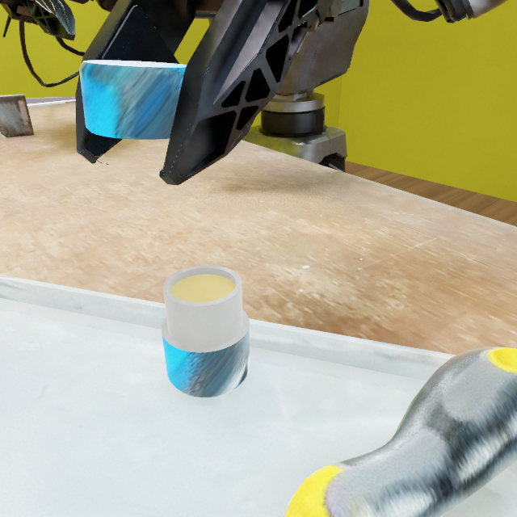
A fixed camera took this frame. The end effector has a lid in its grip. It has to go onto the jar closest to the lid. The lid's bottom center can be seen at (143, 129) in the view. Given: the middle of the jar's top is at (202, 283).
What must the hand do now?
Swing the lid's rear end 4° to the left, pivoting on its bottom. Move the lid 13.9 mm to the right and 12.3 mm nearer to the camera. Then guide it straight on.

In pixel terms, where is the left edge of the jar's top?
(162, 288)

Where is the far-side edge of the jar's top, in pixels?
(199, 265)

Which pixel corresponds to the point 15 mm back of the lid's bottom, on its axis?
(140, 77)

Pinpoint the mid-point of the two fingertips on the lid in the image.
(123, 170)

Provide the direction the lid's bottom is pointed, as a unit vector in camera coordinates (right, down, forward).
[-0.05, 0.90, 0.44]

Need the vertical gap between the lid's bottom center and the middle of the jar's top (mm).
50.5 mm

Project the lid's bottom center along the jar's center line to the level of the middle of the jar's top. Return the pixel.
(161, 270)
